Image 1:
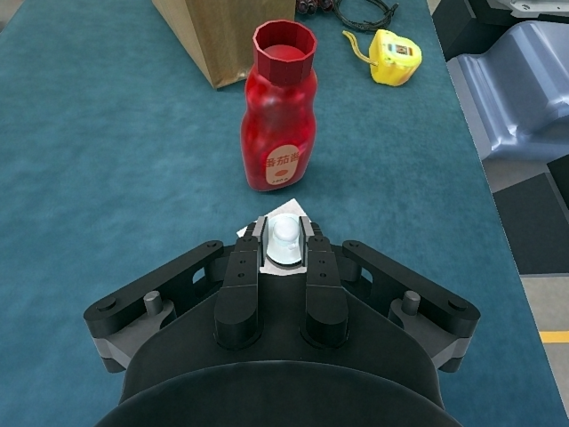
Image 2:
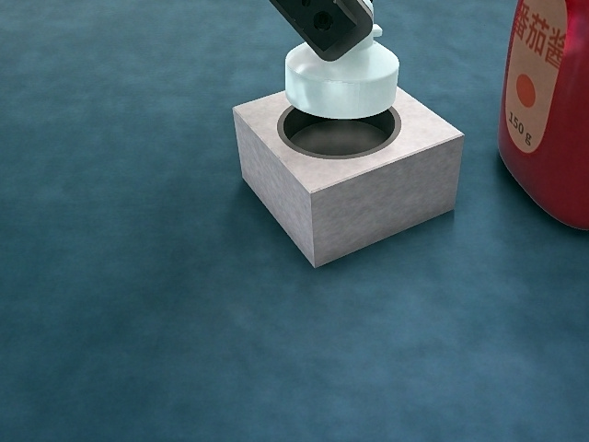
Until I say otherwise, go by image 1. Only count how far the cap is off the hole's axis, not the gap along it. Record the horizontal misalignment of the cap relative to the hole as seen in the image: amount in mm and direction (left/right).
2.3 mm left

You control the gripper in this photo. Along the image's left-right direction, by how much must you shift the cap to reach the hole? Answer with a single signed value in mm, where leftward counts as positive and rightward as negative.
-2.3 mm

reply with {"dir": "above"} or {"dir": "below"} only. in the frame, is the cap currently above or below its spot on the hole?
{"dir": "above"}

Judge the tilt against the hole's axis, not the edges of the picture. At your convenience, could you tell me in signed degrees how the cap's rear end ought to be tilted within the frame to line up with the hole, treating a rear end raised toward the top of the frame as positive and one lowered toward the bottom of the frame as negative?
-3°

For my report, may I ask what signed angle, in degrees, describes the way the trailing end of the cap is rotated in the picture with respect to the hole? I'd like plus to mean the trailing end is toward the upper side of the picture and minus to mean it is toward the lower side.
+3°

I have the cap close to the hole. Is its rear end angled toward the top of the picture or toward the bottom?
Top

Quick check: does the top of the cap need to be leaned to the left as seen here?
No.

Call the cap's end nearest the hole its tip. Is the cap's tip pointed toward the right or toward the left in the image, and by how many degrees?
Toward the right, 6°
